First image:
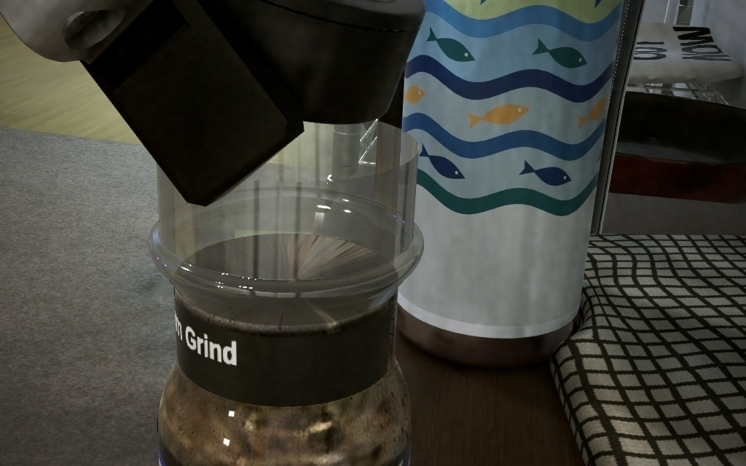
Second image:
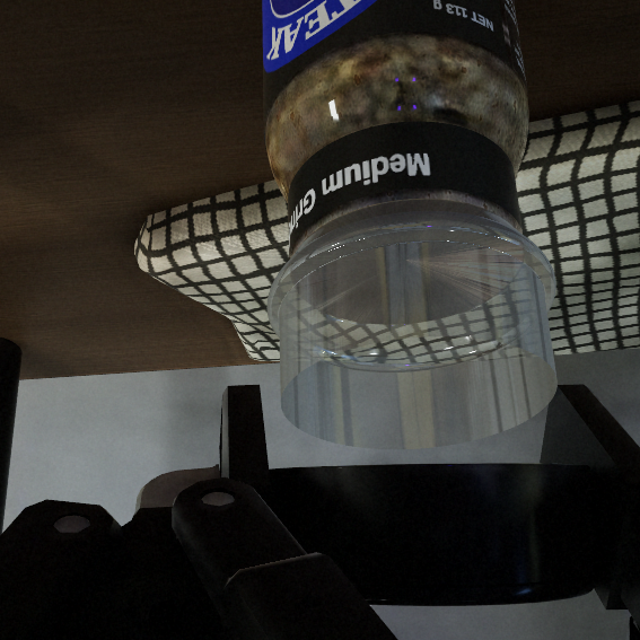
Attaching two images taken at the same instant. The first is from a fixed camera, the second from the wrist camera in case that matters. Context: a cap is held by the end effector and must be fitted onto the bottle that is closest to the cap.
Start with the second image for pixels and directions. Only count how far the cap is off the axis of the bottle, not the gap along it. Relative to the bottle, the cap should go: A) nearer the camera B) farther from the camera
B
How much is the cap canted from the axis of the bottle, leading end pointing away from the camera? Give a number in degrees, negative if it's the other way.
-18.0
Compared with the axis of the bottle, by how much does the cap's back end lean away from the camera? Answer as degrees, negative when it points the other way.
18.0
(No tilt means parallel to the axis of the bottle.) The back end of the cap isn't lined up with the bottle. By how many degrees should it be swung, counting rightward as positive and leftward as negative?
+3.1°
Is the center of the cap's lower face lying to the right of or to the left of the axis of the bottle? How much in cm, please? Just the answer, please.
0.0 cm
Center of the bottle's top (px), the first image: (288, 228)
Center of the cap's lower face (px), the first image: (251, 56)
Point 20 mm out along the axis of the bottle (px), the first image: (289, 126)
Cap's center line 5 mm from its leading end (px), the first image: (260, 29)
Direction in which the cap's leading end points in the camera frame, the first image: [-0.34, 0.84, 0.43]
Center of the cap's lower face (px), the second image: (421, 468)
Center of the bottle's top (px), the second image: (409, 314)
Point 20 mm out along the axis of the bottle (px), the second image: (417, 415)
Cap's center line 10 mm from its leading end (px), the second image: (422, 530)
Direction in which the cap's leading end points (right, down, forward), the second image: [-0.01, -1.00, 0.09]
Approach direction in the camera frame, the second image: [-0.01, -0.92, 0.39]
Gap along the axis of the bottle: 3.2 cm
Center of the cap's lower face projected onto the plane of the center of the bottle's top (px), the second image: (407, 295)
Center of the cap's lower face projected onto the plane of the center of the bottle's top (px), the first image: (252, 225)
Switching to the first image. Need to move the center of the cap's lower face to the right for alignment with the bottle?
Yes
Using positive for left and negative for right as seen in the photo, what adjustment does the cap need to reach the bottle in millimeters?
-7 mm
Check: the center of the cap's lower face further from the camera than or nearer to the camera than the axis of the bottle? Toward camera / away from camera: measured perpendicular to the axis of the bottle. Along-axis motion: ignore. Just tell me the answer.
Further
